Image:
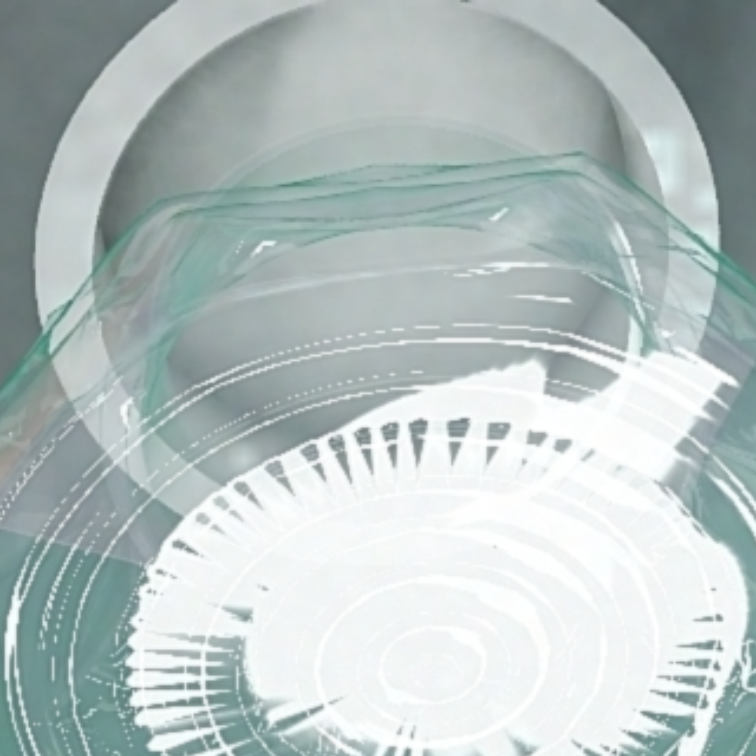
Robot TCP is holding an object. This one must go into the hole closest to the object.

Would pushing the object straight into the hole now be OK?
No. Swing the object's tail end 5° right and 4° toward the camera, pivoting on its leading end. Shift the object 4.1 mm toward the camera. Then slide it straight in.

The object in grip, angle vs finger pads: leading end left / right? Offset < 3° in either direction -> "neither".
neither

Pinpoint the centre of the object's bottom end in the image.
(400, 339)

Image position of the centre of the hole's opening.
(389, 280)

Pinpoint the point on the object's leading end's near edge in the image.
(340, 117)

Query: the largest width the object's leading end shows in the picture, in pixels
495 px

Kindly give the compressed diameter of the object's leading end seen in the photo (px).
421 px

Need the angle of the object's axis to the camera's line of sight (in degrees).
32°

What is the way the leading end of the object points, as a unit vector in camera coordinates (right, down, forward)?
[-0.12, -0.56, 0.82]

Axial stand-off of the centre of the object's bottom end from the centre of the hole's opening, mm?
3.2 mm

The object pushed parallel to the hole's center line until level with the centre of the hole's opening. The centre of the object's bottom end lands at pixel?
(396, 323)

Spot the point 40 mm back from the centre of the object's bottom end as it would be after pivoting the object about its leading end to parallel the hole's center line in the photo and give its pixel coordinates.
(472, 613)
